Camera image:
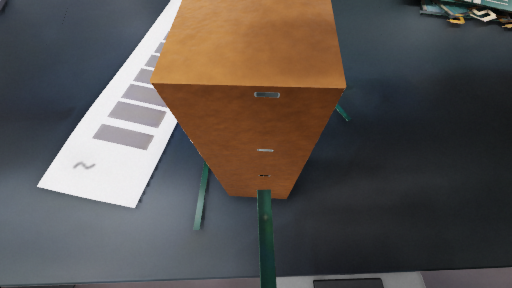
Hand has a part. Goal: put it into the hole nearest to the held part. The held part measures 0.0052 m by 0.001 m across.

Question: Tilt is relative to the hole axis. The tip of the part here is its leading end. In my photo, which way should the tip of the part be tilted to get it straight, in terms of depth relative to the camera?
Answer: Away from the camera

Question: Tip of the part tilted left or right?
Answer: Left
